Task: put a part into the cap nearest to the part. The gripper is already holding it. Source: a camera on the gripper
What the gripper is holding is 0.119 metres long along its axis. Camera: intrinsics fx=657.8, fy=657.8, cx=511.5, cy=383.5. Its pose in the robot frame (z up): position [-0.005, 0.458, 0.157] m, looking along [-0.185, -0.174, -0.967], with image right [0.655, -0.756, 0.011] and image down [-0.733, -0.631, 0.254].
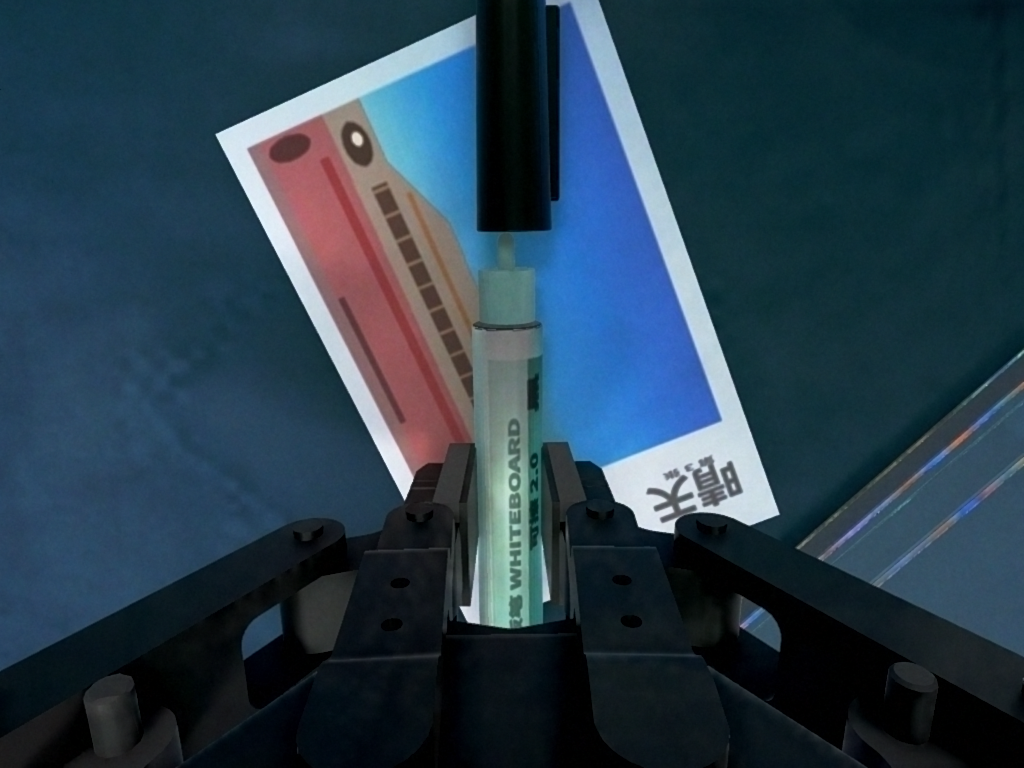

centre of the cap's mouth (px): (514, 230)
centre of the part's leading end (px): (506, 232)
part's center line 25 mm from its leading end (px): (507, 345)
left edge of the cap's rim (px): (482, 231)
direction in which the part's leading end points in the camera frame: [-0.01, -0.97, -0.25]
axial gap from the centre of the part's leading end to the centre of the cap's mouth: 0 mm
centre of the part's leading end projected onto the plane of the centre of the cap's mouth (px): (506, 230)
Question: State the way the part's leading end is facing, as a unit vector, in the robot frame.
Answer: [0.75, 0.66, -0.01]
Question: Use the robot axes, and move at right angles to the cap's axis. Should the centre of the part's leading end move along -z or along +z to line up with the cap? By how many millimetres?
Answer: Unclear from this view: somewhere between 7 mm -z and 20 mm +z. A closer look or another angle would help.
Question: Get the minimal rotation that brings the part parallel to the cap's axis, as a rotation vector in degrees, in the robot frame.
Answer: [0, 0, 0]
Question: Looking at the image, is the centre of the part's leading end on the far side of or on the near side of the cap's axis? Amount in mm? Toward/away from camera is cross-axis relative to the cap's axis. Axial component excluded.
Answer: Unclear from this view: somewhere between 24 mm to the near side and 4 mm to the far side. I'd look again from closer, or from another side.
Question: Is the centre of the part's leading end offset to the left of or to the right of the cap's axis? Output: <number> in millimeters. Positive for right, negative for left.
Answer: -2
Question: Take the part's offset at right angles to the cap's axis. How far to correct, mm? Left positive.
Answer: -2 mm
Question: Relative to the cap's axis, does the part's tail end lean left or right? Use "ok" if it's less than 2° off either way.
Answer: ok
